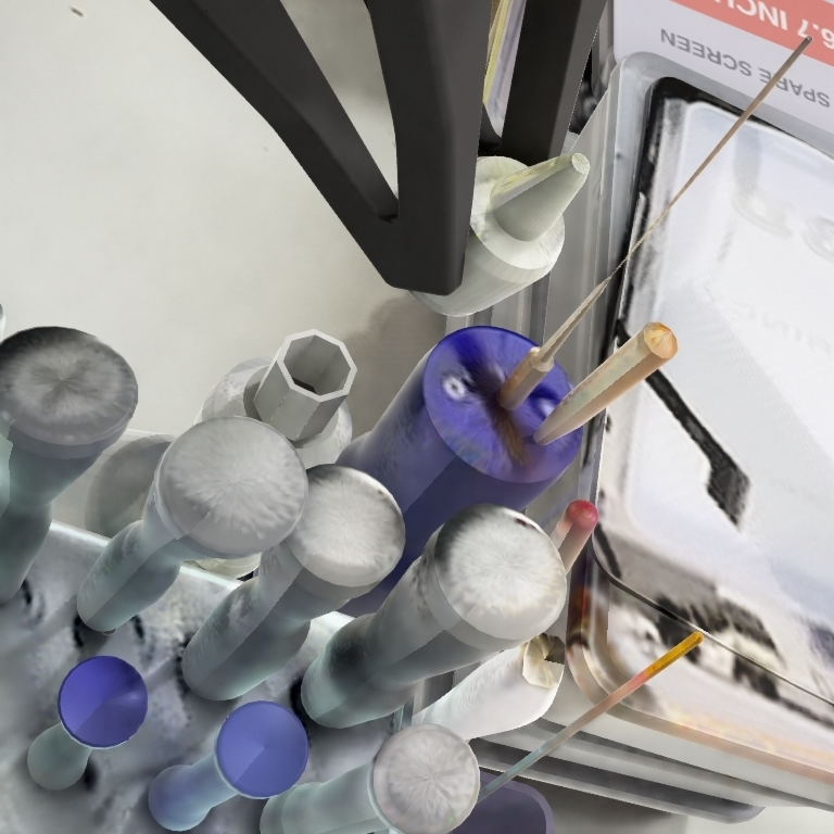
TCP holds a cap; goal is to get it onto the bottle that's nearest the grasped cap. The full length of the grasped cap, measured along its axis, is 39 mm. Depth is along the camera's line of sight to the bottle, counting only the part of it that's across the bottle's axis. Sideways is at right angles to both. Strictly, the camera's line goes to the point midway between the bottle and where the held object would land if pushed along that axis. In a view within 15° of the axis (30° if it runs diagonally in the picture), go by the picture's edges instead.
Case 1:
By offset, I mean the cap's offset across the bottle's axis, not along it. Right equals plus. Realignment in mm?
-9.3 mm
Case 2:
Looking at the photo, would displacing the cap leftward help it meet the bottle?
Yes
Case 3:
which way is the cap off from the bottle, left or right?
right
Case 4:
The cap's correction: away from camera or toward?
Away from the camera.
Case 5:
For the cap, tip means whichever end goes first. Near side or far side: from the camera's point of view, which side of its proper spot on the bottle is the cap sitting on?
Near side
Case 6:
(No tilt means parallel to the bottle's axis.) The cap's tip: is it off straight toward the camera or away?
Away, by 5°.
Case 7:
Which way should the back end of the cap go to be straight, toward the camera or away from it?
Away from the camera, by 5°.
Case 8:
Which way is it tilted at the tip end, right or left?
left
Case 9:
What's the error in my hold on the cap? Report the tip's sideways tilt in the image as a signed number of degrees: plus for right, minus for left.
-14°
